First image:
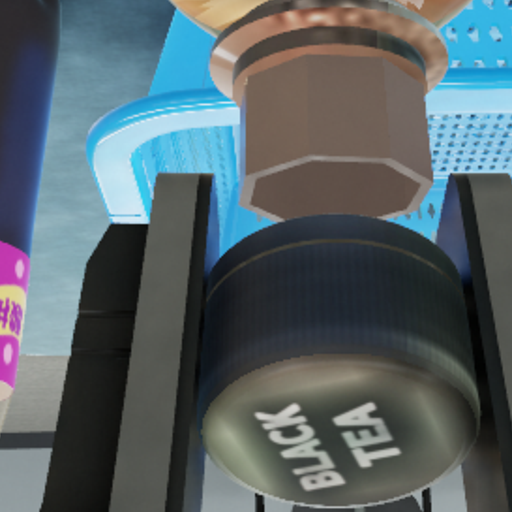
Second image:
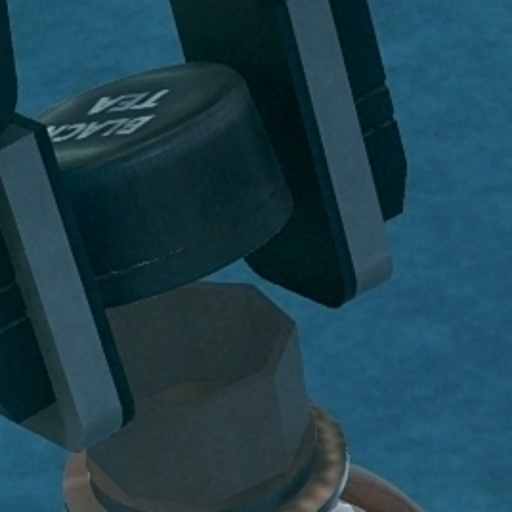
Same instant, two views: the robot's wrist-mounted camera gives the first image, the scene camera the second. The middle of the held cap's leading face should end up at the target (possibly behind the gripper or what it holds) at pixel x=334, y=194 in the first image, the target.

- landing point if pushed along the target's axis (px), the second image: (178, 344)
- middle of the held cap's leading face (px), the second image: (163, 251)
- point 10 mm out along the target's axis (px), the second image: (171, 268)
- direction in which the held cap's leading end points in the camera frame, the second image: [0.33, 0.89, 0.31]
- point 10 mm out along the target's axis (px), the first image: (337, 277)
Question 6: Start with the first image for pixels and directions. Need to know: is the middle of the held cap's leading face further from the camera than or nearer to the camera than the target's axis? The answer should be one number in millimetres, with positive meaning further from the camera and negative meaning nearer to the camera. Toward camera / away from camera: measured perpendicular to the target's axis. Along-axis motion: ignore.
-0.2
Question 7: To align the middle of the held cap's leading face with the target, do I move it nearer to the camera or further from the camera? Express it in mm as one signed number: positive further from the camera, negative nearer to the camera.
0.2
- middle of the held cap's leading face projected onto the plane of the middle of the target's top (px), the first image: (329, 194)
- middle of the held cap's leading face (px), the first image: (333, 299)
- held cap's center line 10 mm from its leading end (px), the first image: (336, 381)
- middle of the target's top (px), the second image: (184, 342)
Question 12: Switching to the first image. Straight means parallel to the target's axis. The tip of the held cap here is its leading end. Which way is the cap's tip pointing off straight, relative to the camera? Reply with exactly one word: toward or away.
away
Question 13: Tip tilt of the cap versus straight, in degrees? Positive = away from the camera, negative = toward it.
+20°
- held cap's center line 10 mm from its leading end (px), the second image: (131, 167)
